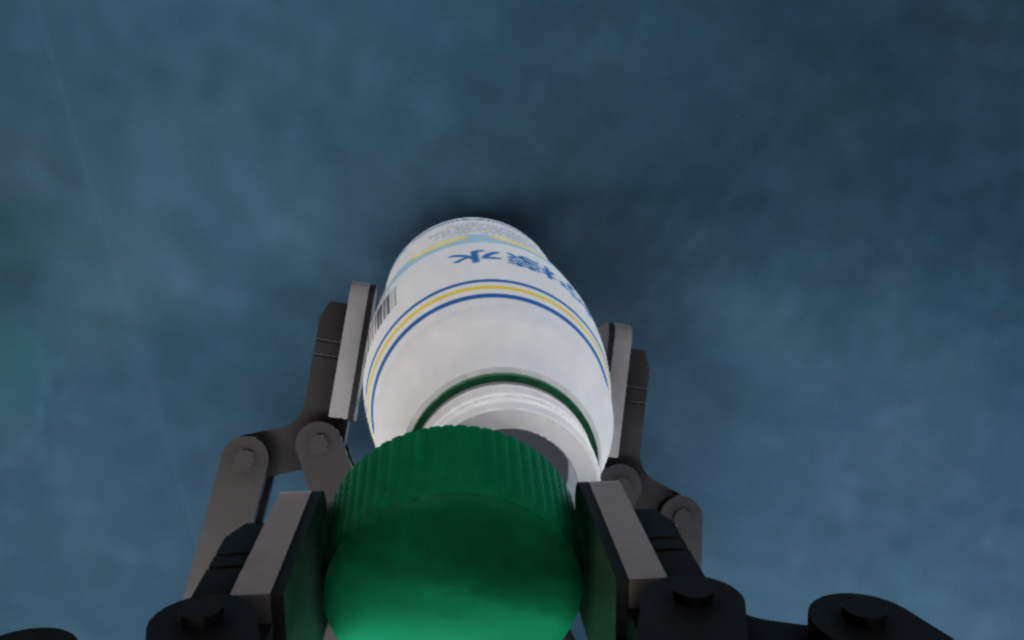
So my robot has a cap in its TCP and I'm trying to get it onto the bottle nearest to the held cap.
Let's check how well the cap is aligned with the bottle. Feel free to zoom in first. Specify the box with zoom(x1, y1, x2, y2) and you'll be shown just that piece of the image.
zoom(190, 70, 760, 640)
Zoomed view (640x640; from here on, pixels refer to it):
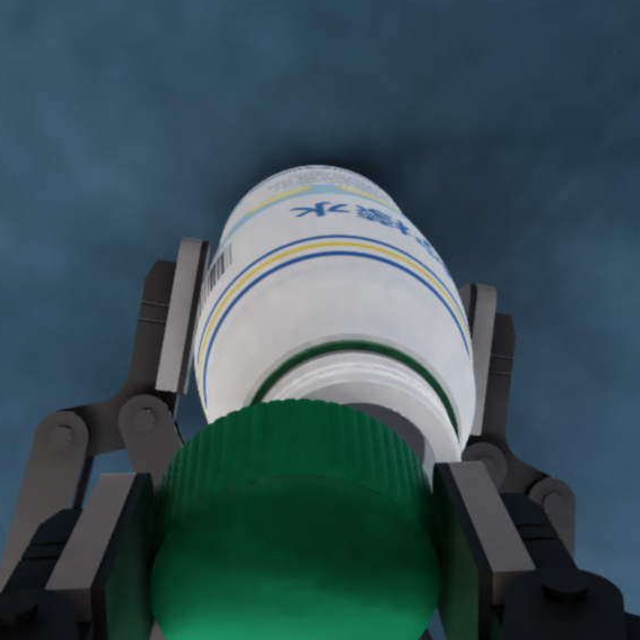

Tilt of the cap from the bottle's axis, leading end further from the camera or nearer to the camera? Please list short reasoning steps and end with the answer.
Leading end at (295, 513)
10 mm back along its center line: (296, 559)
If it were straight, that would be at (296, 543)
The difference has a component of 16.5 px further from the camera
At about 6.46 px/mm, that's 16.5 / 6.46 = 2.6 mm
Its tail end leans asin(2.6 / 10) = 15° that way, so its leading end points nearer to the camera
Final answer: Nearer

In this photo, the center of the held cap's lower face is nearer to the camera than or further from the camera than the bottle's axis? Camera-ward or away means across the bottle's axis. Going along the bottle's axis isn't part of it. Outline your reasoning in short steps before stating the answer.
Leading end at (295, 513), bottle at (356, 480)
Gap along the axis ≈ 8.2 mm
Pushed straight on, it lands at (294, 492)
Its miss has a component of 4.2 px further from the camera
Scale that way ≈ 5.86 px/mm
Offset = 4.2 / 5.86 = 0.7 mm
Final answer: Further

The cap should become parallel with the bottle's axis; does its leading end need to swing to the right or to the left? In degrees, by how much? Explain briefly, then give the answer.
Leading end at (295, 513)
10 mm back along its center line: (296, 559)
If it were straight, that would be at (296, 543)
The difference has a component of 1.8 px to the left
At about 7.02 px/mm, that's 1.8 / 7.02 = 0.3 mm
Its tail end leans asin(0.3 / 10) = 2° that way, so its leading end points to the right
Final answer: Left, 2 deg

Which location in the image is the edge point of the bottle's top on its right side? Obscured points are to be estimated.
(463, 468)

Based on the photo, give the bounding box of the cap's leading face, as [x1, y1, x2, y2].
[155, 397, 432, 617]

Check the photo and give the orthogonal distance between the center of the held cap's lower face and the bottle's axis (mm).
10.0 mm
